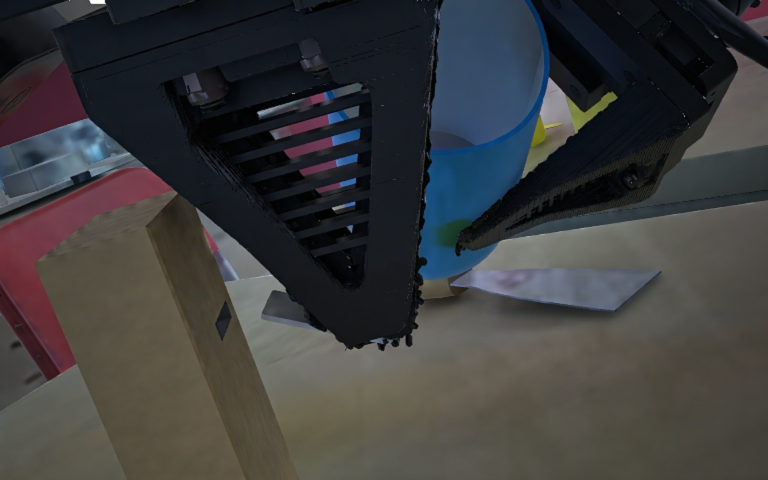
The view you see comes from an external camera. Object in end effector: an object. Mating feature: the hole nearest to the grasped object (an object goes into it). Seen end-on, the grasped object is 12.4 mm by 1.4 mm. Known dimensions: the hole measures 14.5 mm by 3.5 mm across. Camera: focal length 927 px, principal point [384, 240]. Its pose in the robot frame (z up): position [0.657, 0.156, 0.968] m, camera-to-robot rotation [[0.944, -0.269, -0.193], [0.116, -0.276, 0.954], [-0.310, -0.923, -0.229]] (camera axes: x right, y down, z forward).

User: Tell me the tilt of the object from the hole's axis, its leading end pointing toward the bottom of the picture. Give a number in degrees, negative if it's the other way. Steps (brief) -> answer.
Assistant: Leading end at [266, 303]
10 mm back along its center line: [309, 312]
If it were straight, that would be at [308, 290]
The difference has a component of 22.1 px toward the bottom of the picture
At about 4.44 px/mm, that's 22.1 / 4.44 = 5.0 mm
Its rear end leans asin(5.0 / 10) = 30° that way, so its leading end points toward the top of the picture
Final answer: -30
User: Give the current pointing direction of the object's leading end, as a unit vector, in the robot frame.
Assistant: [-0.87, -0.06, 0.49]
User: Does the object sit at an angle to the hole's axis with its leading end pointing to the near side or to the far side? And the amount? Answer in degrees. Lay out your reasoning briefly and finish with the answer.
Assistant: If it were straight, the object would be seen about 80° from end-on
It's seen about 84° from end-on
Its rear end leans 84 - 80 = 4° to the far side, so its leading end points to the near side
Final answer: Near side, 4°
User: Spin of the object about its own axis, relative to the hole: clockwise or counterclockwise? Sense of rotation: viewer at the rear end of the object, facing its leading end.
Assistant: Counterclockwise
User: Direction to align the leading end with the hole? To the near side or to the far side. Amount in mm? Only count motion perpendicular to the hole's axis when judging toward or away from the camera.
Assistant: Near side, 1.4 mm
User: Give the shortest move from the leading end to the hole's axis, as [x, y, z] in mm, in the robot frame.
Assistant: [0.2, -1.5, -0.1]
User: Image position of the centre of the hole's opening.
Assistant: [223, 320]
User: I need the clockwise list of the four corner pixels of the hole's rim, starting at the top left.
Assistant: [225, 303], [230, 317], [222, 337], [216, 323]
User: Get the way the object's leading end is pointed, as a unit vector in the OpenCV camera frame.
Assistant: [-0.98, -0.20, 0.00]
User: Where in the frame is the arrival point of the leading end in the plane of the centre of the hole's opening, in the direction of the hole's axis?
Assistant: [224, 317]
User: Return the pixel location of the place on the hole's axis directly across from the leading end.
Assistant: [265, 306]
